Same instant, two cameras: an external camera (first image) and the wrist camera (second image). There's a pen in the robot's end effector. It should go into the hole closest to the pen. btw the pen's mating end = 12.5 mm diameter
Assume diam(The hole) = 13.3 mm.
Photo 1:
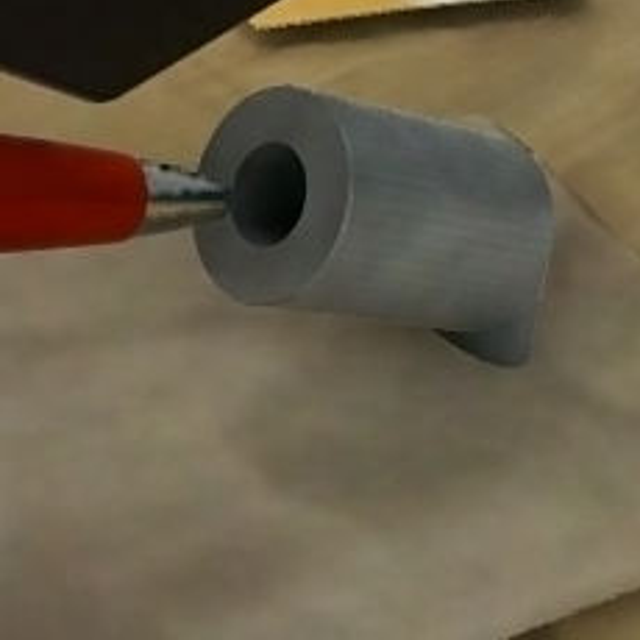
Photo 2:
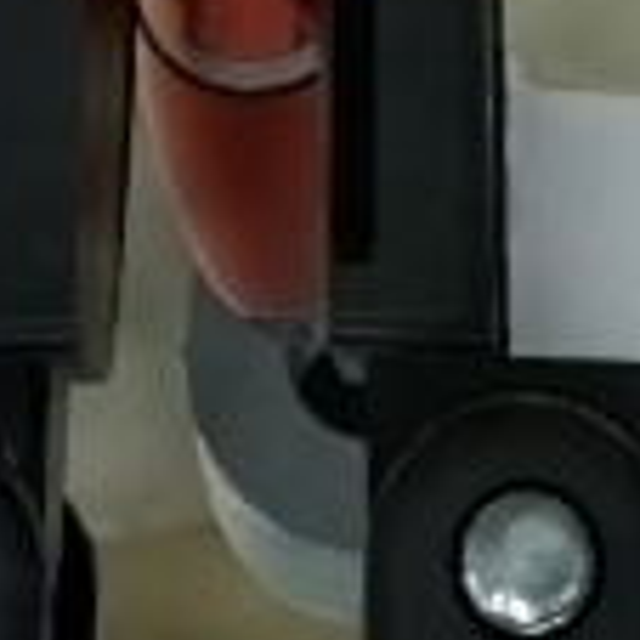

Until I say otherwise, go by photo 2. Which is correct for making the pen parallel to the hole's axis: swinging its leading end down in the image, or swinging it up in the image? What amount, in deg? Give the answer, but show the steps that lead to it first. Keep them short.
Leading end at [286, 315]
30 mm back along its center line: [269, 144]
If it were straight, that would be at [277, 201]
The difference has a component of 58.2 px up in the image
At about 17.4 px/mm, that's 58.2 / 17.4 = 3.3 mm
Its back end leans asin(3.3 / 30) = 6° that way, so its leading end points down in the image
Final answer: Up, 6°
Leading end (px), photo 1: [223, 200]
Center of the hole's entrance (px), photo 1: [268, 194]
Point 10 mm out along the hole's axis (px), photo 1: [208, 183]
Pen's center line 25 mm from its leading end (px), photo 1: [44, 194]
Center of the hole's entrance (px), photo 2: [377, 342]
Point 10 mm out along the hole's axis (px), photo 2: [379, 311]
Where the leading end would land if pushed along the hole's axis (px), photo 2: [289, 354]
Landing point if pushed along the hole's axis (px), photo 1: [299, 213]
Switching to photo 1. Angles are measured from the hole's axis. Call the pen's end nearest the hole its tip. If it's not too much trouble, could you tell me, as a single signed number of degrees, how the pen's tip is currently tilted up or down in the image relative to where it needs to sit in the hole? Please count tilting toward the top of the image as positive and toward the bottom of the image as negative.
+6°
